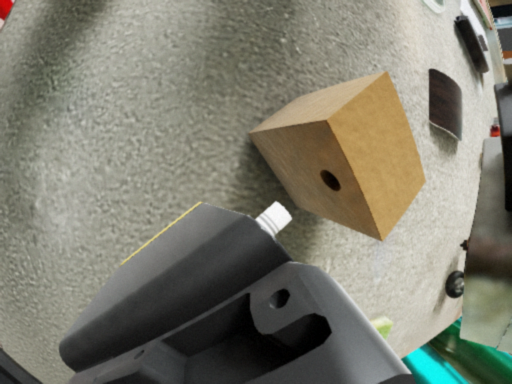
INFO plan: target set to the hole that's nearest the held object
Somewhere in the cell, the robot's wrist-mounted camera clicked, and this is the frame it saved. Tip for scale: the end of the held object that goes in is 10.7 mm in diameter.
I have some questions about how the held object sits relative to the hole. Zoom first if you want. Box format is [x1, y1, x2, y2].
[240, 130, 380, 270]
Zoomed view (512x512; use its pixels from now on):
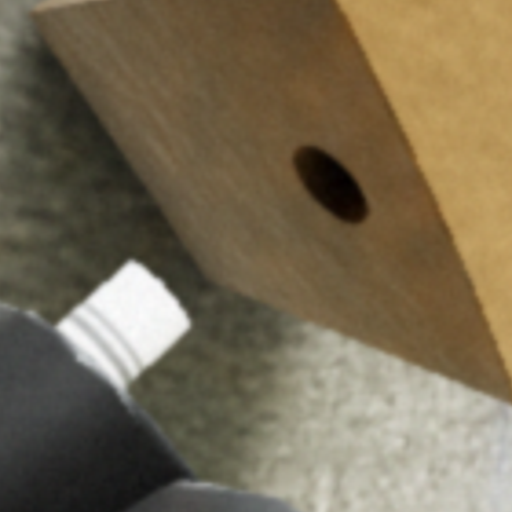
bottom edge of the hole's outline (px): (363, 221)
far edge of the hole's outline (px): (314, 198)
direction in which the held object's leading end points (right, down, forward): [0.75, -0.63, 0.19]
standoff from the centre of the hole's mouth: 30 mm
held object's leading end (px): (158, 296)
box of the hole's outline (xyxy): [292, 145, 368, 223]
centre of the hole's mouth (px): (329, 185)
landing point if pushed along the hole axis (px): (319, 147)
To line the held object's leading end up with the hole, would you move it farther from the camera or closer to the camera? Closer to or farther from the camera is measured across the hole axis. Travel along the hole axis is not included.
farther
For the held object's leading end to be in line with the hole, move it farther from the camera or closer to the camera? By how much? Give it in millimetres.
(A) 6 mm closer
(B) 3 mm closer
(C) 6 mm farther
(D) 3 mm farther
C
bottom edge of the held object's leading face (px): (188, 329)
